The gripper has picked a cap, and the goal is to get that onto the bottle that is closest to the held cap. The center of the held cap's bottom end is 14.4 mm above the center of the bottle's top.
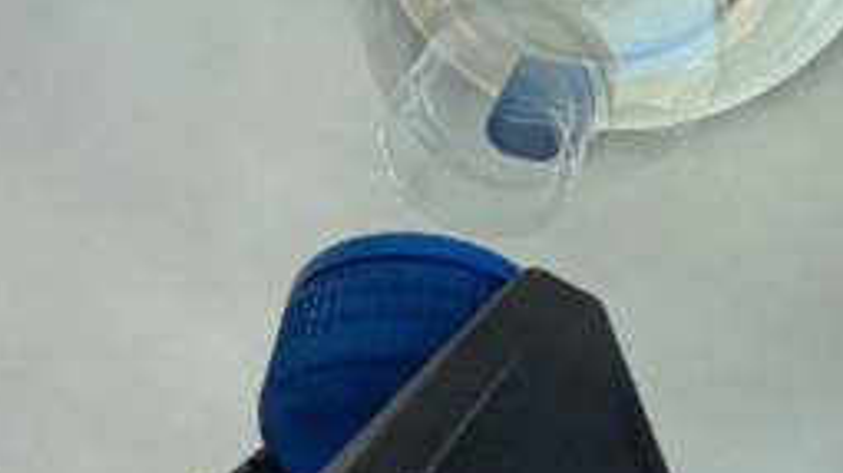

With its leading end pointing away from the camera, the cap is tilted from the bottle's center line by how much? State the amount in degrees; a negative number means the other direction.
-6
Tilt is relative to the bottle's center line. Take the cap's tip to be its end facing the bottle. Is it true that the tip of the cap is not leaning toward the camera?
No
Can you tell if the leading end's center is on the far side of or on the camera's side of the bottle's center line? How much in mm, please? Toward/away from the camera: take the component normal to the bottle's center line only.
Far side, 14.8 mm
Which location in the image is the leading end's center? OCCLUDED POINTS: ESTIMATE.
[420, 317]
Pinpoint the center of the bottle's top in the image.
[473, 156]
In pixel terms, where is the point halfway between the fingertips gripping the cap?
[454, 345]
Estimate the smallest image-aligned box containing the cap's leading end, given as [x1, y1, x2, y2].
[289, 230, 553, 385]
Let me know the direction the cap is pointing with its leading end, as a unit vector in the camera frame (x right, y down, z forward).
[0.08, -0.64, 0.77]
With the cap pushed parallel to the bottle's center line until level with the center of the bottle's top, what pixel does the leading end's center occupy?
[454, 242]
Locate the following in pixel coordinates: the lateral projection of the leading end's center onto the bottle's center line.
[439, 225]
